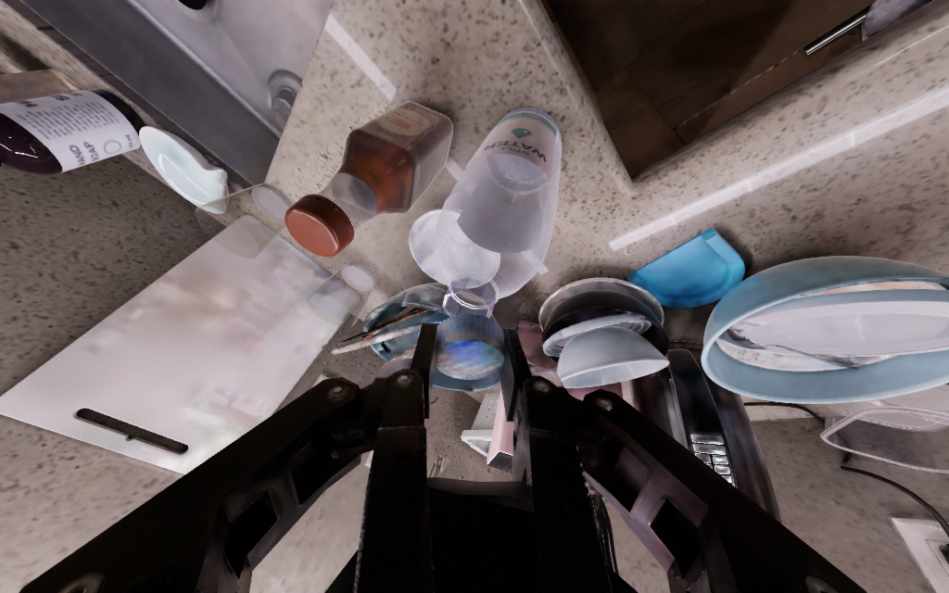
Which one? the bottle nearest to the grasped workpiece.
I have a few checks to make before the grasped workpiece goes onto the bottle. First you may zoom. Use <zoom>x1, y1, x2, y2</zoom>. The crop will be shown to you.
<zoom>420, 260, 540, 380</zoom>
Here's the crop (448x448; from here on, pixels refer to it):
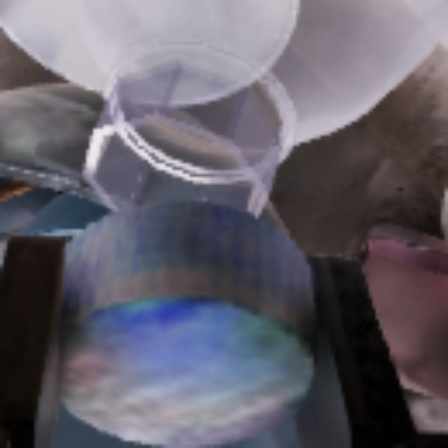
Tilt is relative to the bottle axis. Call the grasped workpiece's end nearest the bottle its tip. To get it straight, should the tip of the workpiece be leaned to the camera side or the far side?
Lean it 5° to the camera side.
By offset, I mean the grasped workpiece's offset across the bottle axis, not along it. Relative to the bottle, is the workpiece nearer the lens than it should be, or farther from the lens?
Nearer
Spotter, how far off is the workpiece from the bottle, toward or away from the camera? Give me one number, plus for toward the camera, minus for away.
+2.9 mm
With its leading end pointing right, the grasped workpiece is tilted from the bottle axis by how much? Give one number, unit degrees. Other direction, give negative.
-13
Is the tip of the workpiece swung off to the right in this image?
No.
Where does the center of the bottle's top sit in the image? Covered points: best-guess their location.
[173, 184]
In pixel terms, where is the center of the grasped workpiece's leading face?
[183, 285]
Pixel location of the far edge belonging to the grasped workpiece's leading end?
[159, 357]
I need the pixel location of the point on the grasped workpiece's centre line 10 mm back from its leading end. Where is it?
[182, 351]
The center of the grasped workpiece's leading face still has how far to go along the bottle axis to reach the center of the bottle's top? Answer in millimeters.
17.4 mm
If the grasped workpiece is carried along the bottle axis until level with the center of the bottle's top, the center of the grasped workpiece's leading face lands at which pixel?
[215, 185]
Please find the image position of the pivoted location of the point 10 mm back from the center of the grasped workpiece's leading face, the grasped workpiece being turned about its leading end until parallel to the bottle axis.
[162, 351]
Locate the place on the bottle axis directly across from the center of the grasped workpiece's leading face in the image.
[138, 282]
